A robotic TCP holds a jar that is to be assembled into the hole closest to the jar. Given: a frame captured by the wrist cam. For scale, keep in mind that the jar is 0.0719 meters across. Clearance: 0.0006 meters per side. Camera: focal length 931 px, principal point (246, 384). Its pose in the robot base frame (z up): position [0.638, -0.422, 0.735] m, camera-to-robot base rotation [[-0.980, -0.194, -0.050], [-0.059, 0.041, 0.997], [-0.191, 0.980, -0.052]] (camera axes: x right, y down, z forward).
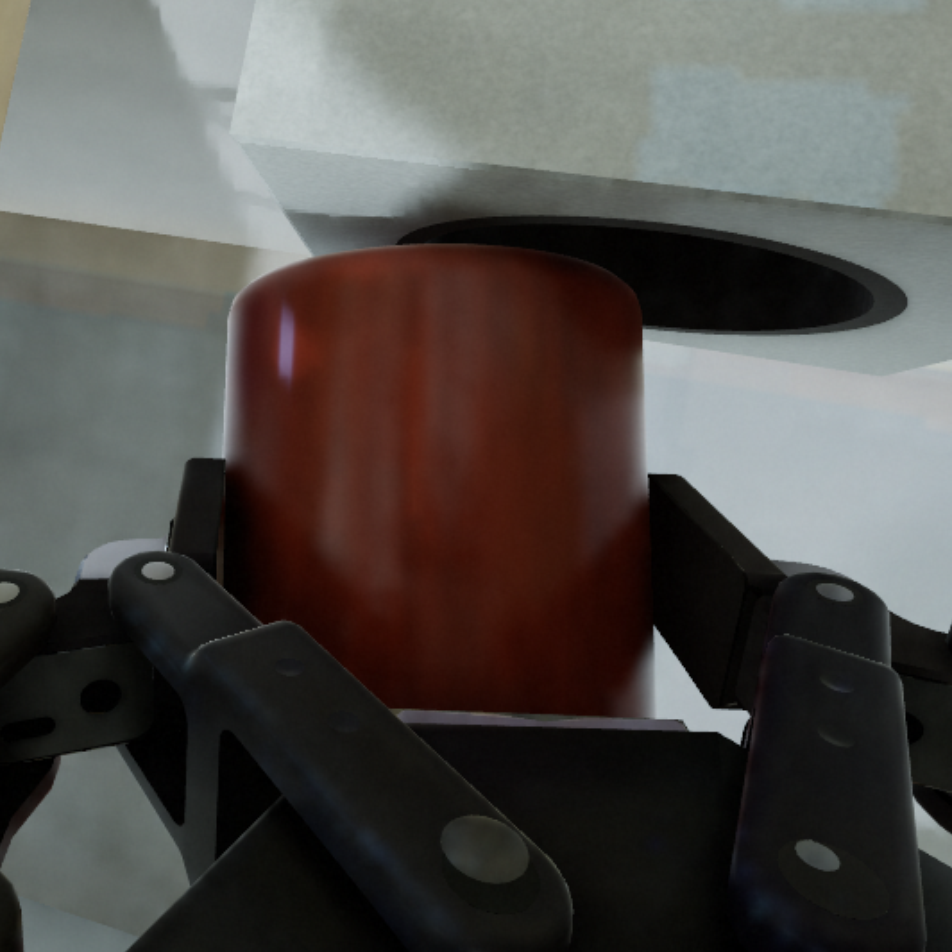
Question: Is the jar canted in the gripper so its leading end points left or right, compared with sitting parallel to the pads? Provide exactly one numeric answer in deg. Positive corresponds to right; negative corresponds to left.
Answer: 0

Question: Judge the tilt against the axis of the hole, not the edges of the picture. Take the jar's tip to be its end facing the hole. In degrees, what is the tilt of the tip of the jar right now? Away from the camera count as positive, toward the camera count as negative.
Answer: +4°

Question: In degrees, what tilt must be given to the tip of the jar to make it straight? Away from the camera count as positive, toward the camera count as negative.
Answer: -4°

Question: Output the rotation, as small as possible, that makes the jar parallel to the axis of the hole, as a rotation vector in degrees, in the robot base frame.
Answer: [-7, 9, 0]

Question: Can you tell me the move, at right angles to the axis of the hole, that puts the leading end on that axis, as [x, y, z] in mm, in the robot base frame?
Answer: [-32.6, -8.0, 0.0]

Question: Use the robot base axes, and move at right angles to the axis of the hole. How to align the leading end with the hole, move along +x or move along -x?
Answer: -x

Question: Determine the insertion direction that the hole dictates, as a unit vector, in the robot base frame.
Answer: [0.00, 0.00, -1.00]

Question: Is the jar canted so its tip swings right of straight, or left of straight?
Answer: Left

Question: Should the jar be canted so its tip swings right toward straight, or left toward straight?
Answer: Right

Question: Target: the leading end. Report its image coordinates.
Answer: (426, 299)

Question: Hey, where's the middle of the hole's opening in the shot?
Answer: (625, 285)

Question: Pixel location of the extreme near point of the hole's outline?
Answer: (662, 231)

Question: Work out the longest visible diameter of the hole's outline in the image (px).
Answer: 457

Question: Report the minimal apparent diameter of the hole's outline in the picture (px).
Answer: 95

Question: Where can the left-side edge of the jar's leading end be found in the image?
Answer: (243, 304)

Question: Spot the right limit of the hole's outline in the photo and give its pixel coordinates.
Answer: (859, 316)

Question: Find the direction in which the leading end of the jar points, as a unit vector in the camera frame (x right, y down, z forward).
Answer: [0.04, -0.98, 0.17]

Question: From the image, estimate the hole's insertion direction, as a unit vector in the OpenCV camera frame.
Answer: [0.19, -0.98, 0.05]

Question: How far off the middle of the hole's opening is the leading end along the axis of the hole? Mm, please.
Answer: 8.1 mm

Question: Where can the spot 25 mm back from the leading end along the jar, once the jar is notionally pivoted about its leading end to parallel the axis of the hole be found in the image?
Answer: (401, 434)

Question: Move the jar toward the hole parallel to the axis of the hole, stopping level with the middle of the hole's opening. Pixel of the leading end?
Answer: (434, 256)

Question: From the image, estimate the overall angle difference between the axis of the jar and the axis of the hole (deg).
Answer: 11
